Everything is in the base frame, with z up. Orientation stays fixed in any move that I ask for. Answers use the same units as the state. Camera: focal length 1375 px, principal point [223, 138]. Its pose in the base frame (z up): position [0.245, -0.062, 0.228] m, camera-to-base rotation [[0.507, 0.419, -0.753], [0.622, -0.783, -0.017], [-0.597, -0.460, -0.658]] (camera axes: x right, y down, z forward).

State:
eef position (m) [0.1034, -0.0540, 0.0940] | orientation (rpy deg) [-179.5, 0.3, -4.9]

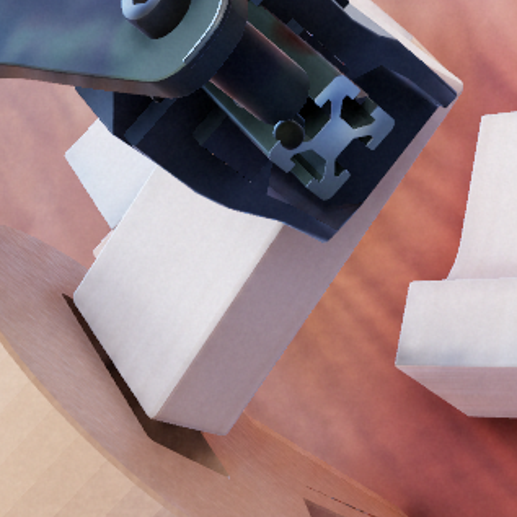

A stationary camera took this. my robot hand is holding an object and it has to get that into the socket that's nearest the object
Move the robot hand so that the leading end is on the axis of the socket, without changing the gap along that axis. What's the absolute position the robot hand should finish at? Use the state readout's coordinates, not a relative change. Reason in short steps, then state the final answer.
Now at [0.1034, -0.0540, 0.0940]
Move by [-0.0003, 0.0000, -0.0023]
x: 0.1034 - 0.0003 = 0.1031
y: -0.0540 + 0.0000 = -0.0540
z: 0.0940 - 0.0023 = 0.0917
Final answer: [0.1031, -0.0540, 0.0917]

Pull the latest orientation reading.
[-179.5, 0.3, -4.9]
